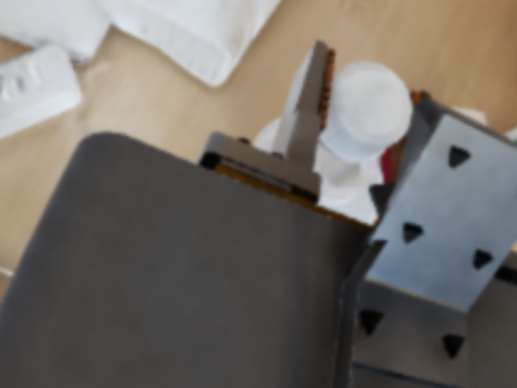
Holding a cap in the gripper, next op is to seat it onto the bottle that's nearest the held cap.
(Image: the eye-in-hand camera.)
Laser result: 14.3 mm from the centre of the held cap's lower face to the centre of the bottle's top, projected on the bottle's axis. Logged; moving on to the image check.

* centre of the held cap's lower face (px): [350, 118]
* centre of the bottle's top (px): [345, 159]
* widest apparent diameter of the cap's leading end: 92 px
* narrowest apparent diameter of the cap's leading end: 78 px
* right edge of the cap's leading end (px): [391, 124]
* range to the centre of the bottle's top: 19.8 cm
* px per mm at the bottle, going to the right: 2.7
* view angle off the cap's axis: 32 degrees
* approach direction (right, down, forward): [-0.31, 0.29, 0.91]
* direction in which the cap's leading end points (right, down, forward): [-0.41, 0.29, 0.86]
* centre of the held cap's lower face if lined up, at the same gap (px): [359, 148]
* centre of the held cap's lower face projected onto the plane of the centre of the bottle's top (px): [337, 131]
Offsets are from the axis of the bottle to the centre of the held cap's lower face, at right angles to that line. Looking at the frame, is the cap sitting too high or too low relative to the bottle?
Too high
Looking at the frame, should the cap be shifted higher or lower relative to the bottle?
Lower
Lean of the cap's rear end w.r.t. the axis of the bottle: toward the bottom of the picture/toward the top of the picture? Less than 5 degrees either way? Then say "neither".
neither
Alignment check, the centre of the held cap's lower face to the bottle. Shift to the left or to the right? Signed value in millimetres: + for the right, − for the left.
+3.0
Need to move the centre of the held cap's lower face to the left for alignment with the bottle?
no
